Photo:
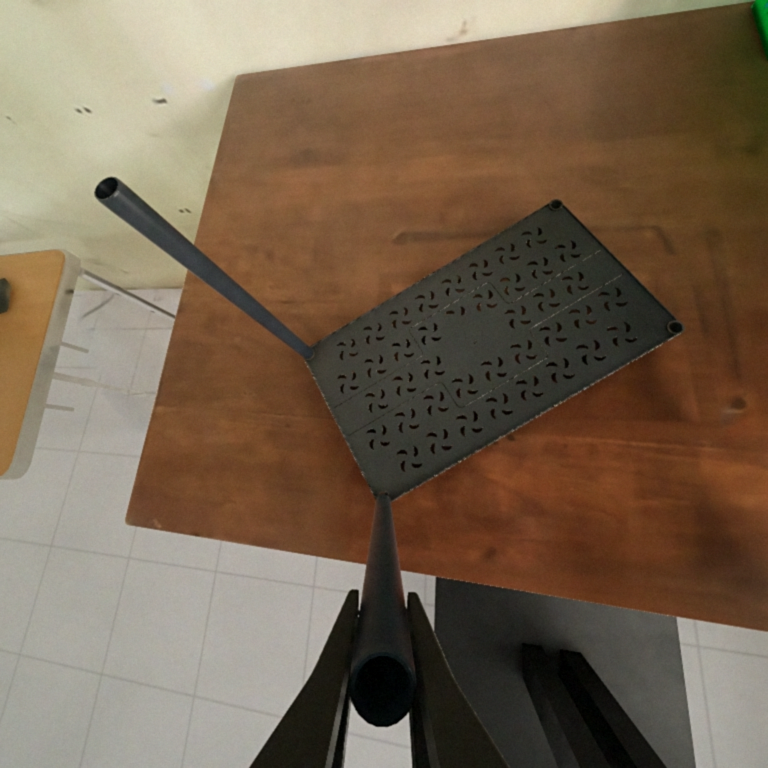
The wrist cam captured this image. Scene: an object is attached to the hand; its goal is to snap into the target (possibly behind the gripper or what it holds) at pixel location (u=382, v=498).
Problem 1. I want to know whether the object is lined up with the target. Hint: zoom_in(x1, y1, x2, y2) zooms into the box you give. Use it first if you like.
zoom_in(330, 460, 430, 560)
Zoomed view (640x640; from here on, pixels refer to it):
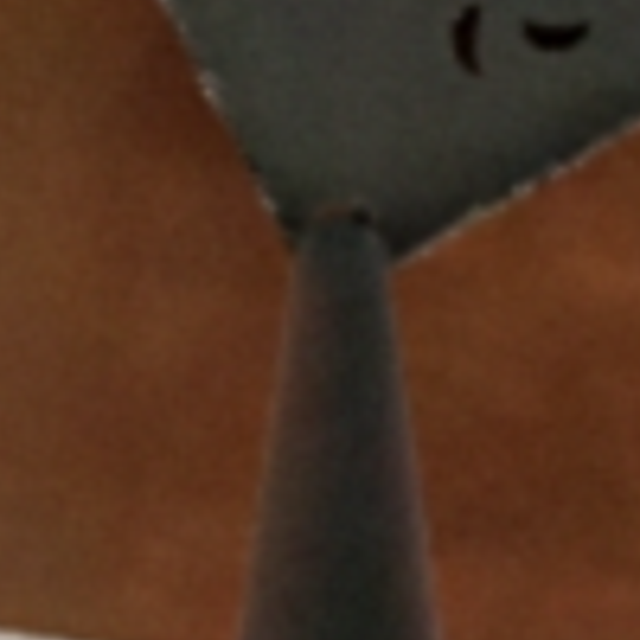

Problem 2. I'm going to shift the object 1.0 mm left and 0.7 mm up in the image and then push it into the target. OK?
Not yet. Tilt the object's back end 9° left, pivoting on its leading end. Then make that move, and push it straight in.
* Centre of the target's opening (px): [337, 246]
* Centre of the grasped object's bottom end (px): [339, 253]
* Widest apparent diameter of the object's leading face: 76 px
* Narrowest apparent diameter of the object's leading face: 71 px
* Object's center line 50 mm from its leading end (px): [339, 306]
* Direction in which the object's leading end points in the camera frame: [0.00, 0.21, 0.98]
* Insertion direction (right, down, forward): [0.16, 0.23, 0.96]
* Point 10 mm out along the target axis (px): [327, 254]

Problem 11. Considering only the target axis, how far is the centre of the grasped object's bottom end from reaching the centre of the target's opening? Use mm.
Can't tell exactly when looking along the axis: about 0 to 28 mm. A side view would help.
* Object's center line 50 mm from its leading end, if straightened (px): [284, 297]
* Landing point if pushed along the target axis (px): [342, 251]
